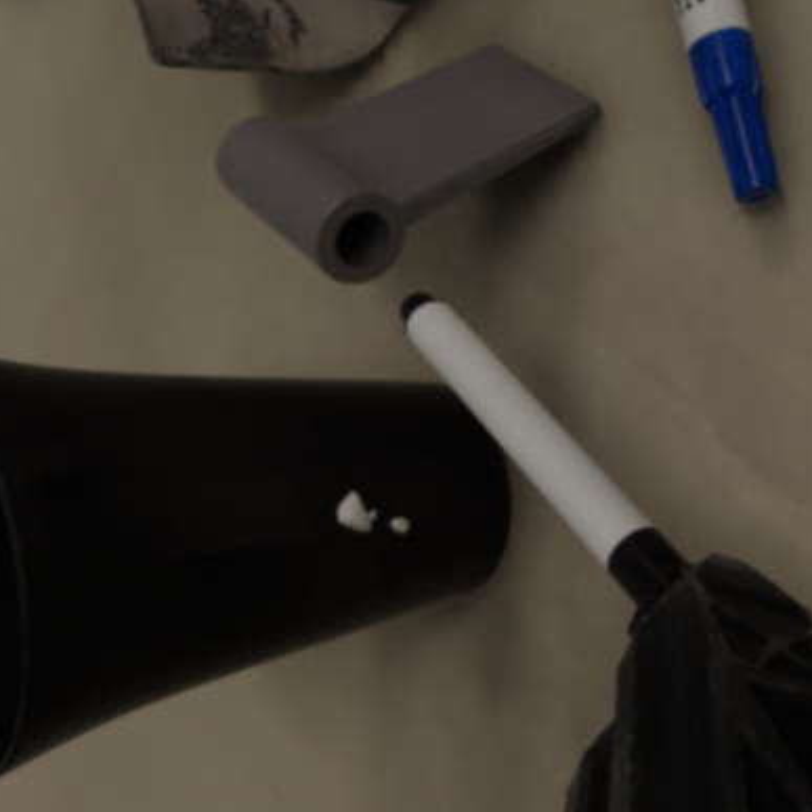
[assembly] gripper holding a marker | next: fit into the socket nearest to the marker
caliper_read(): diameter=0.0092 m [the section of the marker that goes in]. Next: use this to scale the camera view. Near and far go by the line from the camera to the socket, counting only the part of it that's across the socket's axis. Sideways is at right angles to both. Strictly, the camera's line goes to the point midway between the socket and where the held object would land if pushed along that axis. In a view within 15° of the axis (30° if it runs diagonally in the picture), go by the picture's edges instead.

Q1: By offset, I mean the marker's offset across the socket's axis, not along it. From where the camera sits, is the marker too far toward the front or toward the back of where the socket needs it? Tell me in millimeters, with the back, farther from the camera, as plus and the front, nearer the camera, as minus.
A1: -6.0 mm
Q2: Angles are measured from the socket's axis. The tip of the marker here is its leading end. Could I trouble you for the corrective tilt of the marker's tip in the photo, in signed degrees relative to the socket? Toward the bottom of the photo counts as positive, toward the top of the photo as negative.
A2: +6°
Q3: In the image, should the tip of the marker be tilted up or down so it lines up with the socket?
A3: down
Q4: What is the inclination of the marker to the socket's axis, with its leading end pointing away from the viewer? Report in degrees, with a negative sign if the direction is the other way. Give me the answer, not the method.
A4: 6
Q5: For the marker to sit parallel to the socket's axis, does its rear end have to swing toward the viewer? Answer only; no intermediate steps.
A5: No
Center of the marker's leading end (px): (417, 309)
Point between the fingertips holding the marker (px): (701, 605)
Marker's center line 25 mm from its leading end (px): (482, 381)
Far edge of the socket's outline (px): (381, 254)
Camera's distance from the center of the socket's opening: 22.2 cm
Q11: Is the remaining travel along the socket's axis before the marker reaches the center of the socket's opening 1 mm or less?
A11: No
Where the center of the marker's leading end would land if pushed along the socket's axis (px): (330, 239)
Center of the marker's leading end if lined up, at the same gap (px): (449, 307)
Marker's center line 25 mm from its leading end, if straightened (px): (501, 376)
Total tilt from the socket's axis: 9°
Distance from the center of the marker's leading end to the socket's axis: 7.2 mm
